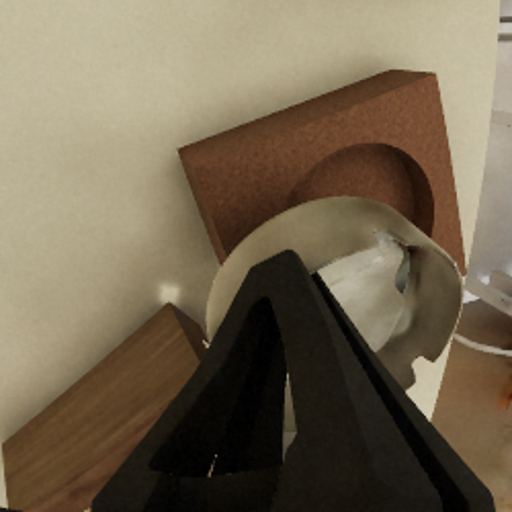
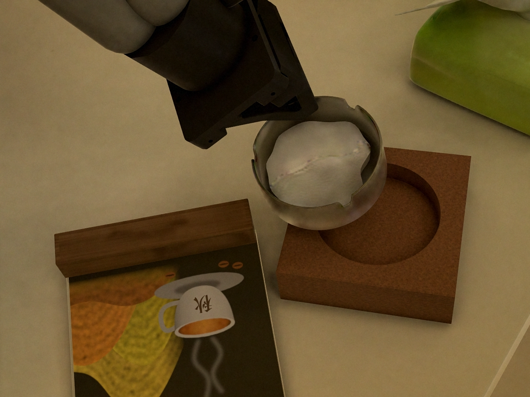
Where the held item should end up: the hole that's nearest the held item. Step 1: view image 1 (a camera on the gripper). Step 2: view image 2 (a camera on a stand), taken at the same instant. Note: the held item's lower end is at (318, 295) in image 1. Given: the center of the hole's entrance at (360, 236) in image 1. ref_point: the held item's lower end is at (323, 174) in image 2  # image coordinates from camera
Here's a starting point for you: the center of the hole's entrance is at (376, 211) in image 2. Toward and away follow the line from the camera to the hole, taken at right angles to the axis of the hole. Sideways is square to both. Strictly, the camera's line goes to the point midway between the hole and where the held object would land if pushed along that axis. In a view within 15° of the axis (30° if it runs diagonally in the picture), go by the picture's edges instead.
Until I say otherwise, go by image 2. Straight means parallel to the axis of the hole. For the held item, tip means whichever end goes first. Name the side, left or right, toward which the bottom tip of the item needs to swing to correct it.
left
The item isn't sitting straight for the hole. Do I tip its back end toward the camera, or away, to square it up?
Away
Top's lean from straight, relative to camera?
7° toward the camera.
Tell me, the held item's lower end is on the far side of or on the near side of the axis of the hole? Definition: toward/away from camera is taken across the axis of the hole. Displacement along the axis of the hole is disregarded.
Far side
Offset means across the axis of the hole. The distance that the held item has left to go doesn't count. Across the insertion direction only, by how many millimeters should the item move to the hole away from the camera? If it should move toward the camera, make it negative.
-11 mm
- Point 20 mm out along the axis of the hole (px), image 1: (387, 253)
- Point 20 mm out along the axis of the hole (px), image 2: (376, 193)
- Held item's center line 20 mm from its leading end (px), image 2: (318, 158)
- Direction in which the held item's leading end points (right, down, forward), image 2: [0.22, 0.48, 0.85]
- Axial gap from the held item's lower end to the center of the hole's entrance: 28 mm
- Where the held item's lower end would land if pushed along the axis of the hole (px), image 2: (325, 200)
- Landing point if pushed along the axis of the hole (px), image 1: (286, 264)
